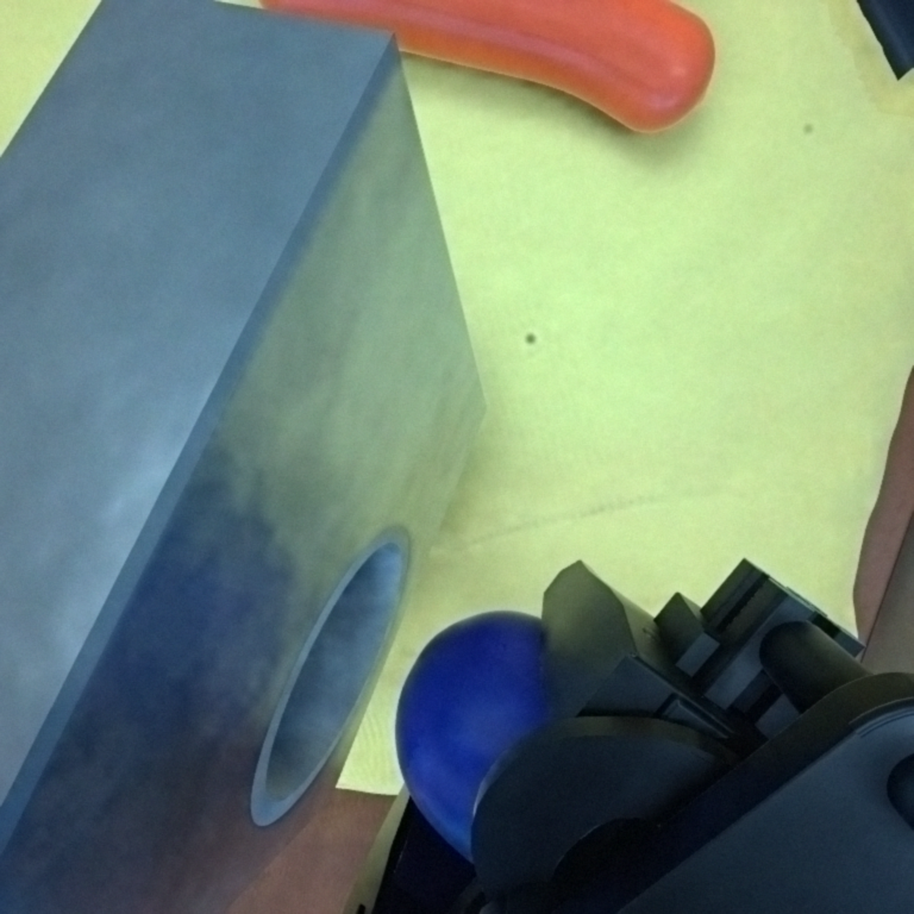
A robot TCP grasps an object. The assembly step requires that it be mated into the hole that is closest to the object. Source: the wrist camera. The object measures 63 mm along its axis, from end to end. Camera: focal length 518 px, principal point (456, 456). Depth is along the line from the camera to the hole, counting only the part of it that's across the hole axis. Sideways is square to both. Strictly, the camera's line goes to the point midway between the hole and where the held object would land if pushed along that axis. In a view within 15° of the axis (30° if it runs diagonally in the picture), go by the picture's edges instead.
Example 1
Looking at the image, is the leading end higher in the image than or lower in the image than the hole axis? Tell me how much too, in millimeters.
higher, 6 mm
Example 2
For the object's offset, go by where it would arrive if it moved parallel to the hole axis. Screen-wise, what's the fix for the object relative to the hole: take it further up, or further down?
Take it further down on the screen.
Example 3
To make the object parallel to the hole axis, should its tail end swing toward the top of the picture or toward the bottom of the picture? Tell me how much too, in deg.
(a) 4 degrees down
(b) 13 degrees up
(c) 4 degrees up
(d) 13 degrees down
b
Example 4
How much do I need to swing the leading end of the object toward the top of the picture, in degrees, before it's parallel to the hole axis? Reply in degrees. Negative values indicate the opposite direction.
-13
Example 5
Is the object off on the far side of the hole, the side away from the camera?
Yes
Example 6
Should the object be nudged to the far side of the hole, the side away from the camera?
No
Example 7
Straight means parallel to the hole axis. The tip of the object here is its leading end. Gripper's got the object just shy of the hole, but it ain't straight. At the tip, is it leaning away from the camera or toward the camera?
Toward
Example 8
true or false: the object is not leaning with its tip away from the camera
true
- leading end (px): (420, 656)
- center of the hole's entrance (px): (345, 663)
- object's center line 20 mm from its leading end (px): (508, 727)
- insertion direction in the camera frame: [-0.92, -0.33, 0.22]
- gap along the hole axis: 9 mm
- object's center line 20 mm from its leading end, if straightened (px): (529, 706)
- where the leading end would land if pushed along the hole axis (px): (373, 635)
